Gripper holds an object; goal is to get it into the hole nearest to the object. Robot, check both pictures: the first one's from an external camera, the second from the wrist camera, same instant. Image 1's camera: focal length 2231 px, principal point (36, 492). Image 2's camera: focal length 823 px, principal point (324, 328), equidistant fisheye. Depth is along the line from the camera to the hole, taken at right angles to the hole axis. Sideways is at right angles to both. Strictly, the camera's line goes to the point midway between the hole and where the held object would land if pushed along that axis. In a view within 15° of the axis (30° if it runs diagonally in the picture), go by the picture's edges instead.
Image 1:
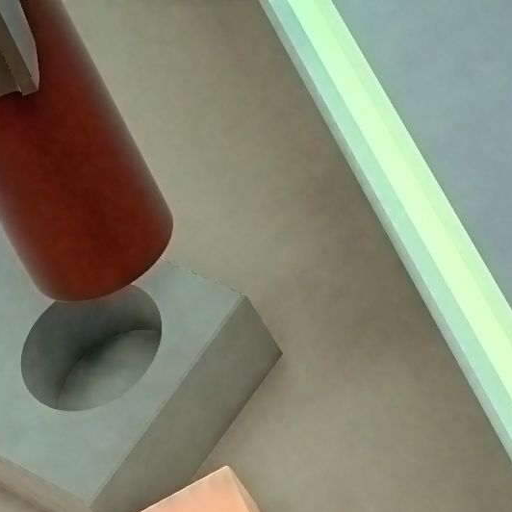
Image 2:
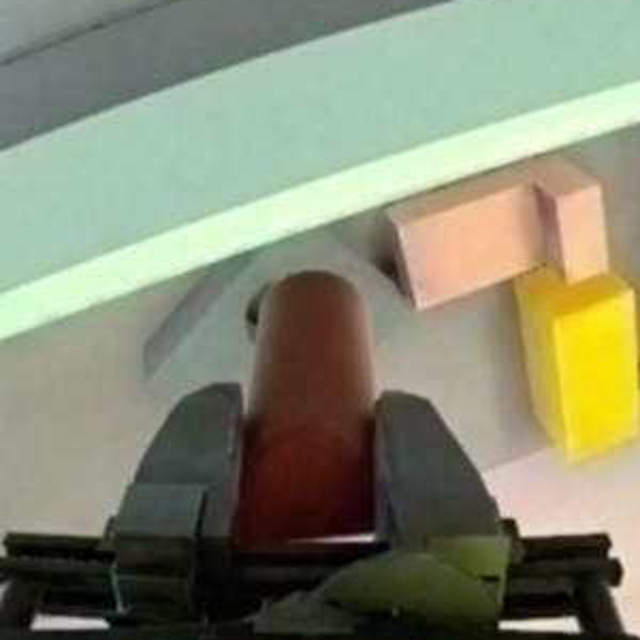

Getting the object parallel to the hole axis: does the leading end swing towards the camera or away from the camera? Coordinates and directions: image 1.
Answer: Away
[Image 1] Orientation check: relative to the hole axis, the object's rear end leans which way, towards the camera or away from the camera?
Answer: Away
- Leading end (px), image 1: (103, 249)
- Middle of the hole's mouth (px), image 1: (90, 345)
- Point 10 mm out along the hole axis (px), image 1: (68, 315)
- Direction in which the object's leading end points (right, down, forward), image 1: [0.42, 0.66, 0.63]
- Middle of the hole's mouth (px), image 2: (295, 317)
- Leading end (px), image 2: (314, 318)
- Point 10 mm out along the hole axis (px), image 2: (302, 335)
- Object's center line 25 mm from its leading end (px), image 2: (312, 374)
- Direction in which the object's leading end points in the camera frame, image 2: [0.00, -0.50, 0.87]
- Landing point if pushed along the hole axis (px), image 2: (295, 275)
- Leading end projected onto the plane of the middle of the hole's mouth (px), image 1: (156, 325)
